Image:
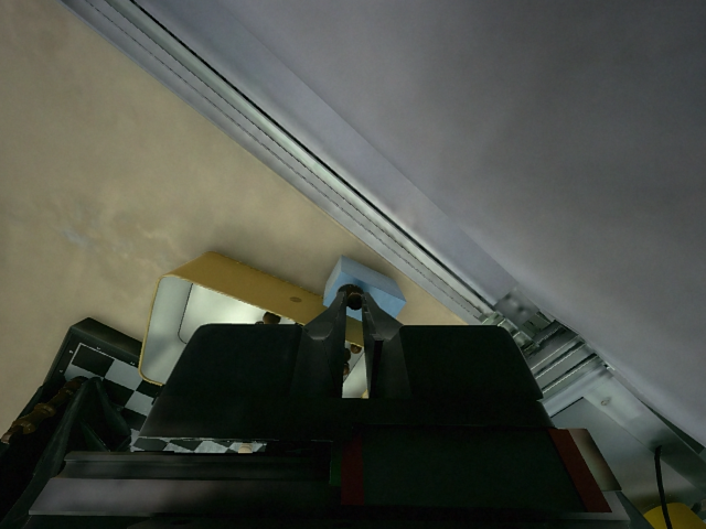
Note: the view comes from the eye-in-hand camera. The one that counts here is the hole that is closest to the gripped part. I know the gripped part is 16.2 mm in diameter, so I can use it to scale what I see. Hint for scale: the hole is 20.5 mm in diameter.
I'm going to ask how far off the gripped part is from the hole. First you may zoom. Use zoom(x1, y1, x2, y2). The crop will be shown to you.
zoom(300, 250, 420, 370)
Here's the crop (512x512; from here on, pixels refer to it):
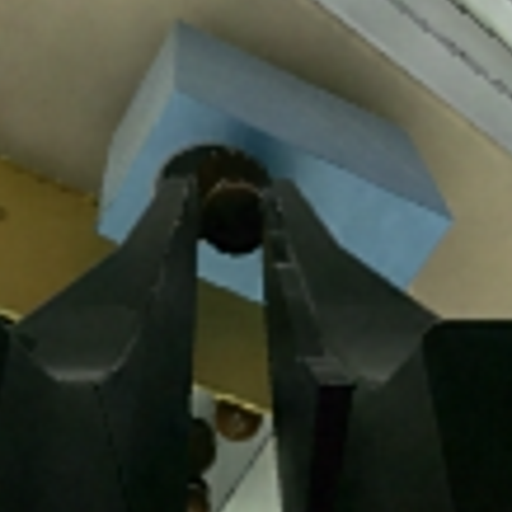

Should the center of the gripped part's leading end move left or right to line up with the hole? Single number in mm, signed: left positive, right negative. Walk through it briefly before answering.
Leading end at (229, 191), hole at (208, 193)
Gap along the axis ≈ 3.4 mm
Pushed straight in, it lands at (228, 182)
Its miss has a component of 21.3 px right
Scale that way ≈ 5.24 px/mm
Offset = 21.3 / 5.24 = 4.1 mm
So: 4.1

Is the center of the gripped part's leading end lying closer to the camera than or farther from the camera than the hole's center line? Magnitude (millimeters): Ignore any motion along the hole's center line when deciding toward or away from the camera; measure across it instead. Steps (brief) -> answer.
Leading end at (229, 191), hole at (208, 193)
Gap along the axis ≈ 3.4 mm
Pushed straight in, it lands at (228, 182)
Its miss has a component of 9.6 px closer to the camera
Scale that way ≈ 4.62 px/mm
Offset = 9.6 / 4.62 = 2.1 mm
So: 2.1 mm closer

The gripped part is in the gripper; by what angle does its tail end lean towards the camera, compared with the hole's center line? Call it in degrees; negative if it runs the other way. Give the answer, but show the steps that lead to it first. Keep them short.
If it were straight, the gripped part would be seen about 29° from end-on
It's seen about 11° from end-on
Its tail end leans 29 - 11 = 18° closer to the camera, so its leading end points farther from the camera
So: 18

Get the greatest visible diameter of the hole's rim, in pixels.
107

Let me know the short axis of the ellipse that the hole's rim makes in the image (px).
94

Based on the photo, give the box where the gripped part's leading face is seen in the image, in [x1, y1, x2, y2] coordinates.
[187, 149, 271, 232]

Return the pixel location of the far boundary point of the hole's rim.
(211, 240)

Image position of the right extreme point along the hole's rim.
(262, 189)

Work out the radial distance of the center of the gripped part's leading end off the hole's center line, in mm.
4.6
